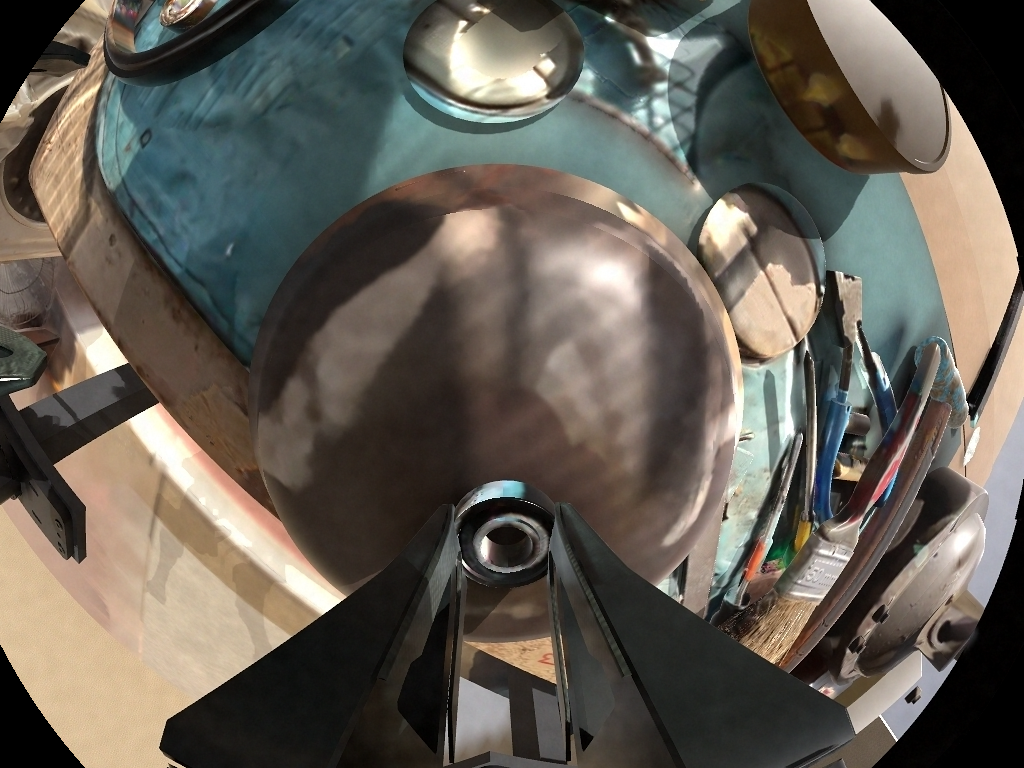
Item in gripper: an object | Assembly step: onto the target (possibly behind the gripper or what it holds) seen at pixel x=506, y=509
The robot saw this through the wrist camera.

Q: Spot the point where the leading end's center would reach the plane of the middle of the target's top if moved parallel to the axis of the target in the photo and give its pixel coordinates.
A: [504, 512]

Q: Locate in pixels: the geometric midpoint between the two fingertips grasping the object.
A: [502, 525]

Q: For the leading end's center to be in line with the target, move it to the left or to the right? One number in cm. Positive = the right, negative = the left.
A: 0.06

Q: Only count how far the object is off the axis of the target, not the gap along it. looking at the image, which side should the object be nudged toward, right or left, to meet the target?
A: right

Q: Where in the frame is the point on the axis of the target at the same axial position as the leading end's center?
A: [508, 523]

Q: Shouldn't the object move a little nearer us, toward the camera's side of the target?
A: Yes

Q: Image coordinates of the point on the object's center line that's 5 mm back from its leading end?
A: [506, 537]

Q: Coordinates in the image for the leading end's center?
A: [506, 526]

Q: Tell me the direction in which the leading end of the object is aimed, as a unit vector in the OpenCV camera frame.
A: [-0.03, -0.23, 0.97]

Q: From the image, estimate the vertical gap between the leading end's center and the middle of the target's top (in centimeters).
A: 0.64

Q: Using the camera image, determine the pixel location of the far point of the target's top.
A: [514, 602]

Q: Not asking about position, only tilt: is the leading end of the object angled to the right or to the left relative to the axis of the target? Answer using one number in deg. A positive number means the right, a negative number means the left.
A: 1

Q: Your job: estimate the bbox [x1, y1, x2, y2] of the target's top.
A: [367, 372, 641, 602]

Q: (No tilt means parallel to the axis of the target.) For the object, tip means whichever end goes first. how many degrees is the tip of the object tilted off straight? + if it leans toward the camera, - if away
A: -4°
